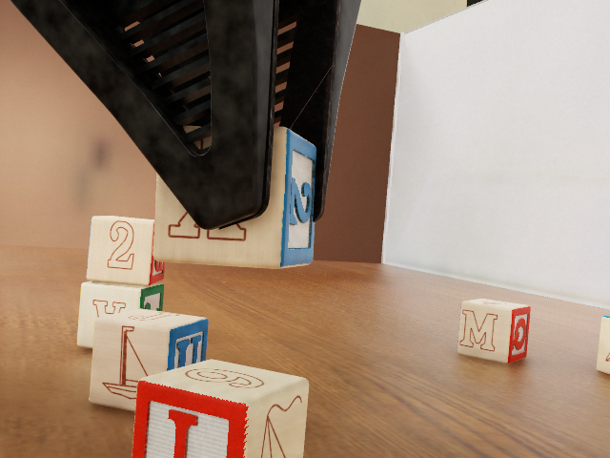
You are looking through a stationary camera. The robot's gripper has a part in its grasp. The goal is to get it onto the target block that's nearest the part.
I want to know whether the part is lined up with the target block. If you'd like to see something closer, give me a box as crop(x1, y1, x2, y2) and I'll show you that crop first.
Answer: crop(20, 98, 380, 458)
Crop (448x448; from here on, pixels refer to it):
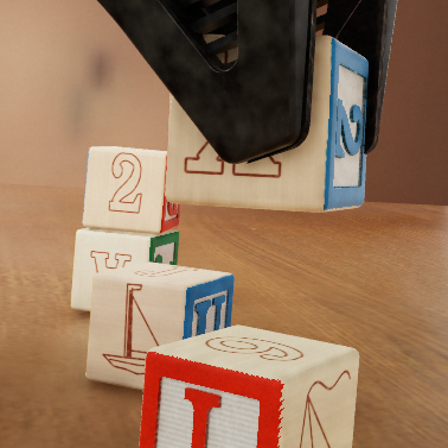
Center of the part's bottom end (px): (270, 205)
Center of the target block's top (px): (257, 347)
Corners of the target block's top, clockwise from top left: (143, 347), (236, 322), (362, 347), (284, 380)
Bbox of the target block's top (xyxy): [143, 322, 362, 380]
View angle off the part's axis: 87 degrees
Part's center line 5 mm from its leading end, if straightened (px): (272, 179)
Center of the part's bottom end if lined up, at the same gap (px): (268, 205)
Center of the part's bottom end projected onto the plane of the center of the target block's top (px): (258, 348)
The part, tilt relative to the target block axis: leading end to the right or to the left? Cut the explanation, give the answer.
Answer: Right
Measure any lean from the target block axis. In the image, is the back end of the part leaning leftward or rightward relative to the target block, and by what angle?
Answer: Leftward, 2°
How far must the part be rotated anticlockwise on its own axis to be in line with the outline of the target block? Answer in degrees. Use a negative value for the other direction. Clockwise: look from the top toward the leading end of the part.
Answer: -13
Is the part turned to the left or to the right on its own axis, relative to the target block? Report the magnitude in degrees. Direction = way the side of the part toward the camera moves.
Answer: Right, 13 degrees
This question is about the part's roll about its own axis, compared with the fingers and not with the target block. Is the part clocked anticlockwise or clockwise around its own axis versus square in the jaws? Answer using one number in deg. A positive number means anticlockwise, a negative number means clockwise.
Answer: 12
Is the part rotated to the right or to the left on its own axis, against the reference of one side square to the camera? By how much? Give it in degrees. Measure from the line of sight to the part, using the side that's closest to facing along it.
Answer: Left, 19 degrees
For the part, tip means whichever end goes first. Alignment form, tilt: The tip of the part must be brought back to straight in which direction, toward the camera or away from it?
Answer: The tip must be brought back 2° away from the camera.
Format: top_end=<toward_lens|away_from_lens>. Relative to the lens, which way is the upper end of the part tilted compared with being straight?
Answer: top_end=away_from_lens
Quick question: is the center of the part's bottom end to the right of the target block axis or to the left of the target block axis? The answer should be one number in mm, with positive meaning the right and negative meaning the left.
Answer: 0
